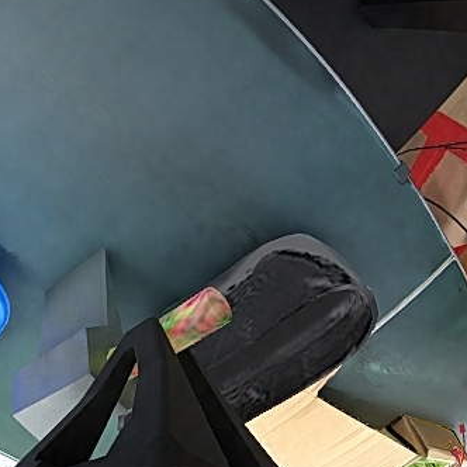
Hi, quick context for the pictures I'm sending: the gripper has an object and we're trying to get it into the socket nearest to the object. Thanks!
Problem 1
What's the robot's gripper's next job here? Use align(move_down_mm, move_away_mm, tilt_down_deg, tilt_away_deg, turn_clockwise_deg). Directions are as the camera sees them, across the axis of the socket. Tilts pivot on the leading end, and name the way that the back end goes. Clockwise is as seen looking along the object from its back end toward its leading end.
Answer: align(0.1, 4.4, 0, 4, 0)
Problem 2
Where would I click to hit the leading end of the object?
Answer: (118, 365)
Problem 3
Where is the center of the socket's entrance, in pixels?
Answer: (120, 364)
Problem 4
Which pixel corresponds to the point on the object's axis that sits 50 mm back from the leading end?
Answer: (221, 302)
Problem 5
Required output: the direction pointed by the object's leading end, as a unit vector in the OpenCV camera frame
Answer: [-0.73, 0.59, 0.35]
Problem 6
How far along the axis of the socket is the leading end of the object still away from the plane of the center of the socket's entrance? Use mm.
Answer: 1.6 mm
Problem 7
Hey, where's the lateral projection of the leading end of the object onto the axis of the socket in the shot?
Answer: (123, 363)
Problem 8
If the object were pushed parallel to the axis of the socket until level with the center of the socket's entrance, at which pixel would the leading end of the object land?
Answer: (115, 367)
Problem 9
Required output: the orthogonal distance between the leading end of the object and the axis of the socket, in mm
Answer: 4.4 mm
